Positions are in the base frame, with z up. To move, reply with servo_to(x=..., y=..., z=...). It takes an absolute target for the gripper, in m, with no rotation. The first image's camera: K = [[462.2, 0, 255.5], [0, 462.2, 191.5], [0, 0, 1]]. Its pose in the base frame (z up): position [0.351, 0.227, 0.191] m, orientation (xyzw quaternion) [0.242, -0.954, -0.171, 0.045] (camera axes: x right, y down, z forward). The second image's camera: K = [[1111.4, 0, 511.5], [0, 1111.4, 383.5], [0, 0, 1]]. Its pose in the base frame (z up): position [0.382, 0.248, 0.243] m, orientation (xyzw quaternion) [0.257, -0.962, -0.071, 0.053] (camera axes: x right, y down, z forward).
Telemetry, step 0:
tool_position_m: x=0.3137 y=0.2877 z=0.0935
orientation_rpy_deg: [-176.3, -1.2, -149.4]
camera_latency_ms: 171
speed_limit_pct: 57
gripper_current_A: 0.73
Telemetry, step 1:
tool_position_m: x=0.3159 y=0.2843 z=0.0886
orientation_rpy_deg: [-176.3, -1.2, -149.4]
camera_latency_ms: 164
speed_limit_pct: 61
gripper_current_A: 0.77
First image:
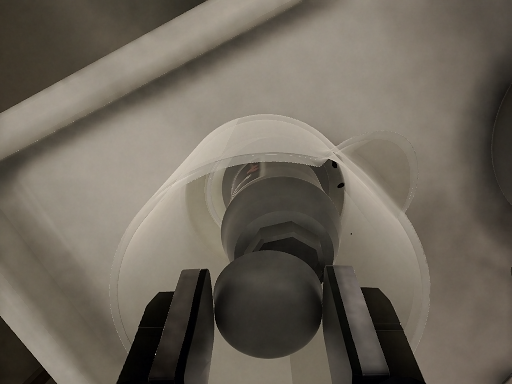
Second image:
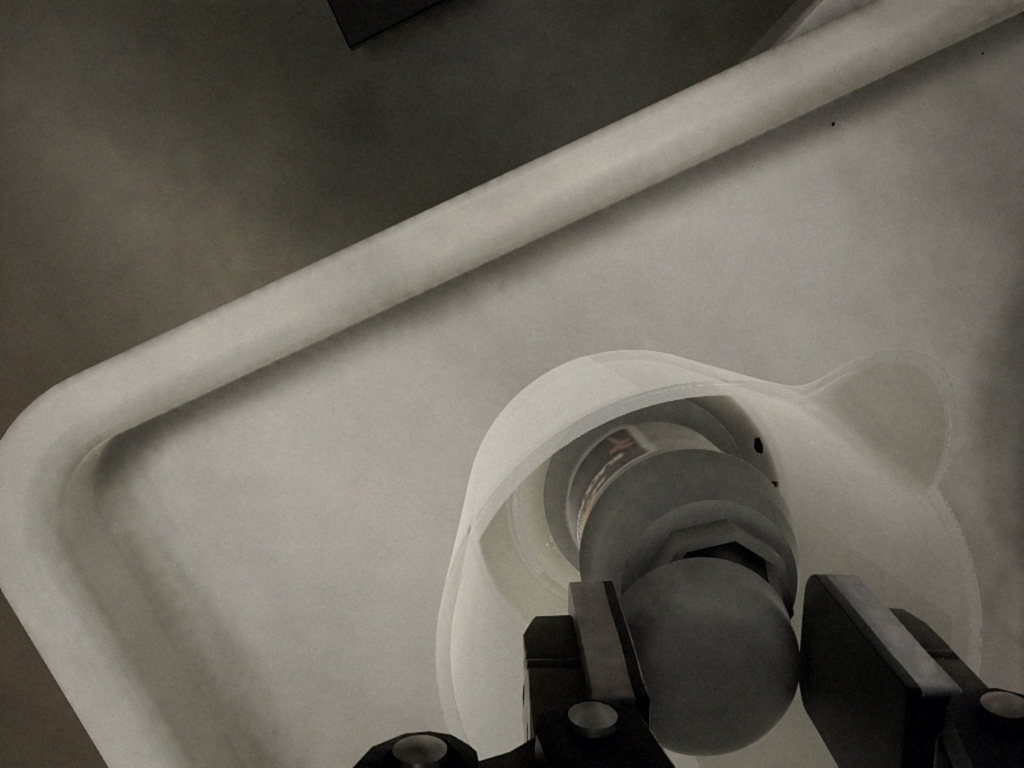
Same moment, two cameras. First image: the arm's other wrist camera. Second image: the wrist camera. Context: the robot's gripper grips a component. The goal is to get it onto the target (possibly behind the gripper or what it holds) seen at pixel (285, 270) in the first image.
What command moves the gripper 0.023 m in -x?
servo_to(x=0.2929, y=0.2843, z=0.0886)
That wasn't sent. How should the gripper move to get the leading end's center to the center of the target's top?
servo_to(x=0.3136, y=0.2776, z=0.0821)
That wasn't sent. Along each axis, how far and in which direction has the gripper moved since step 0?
x=0.0022 y=-0.0034 z=-0.0049
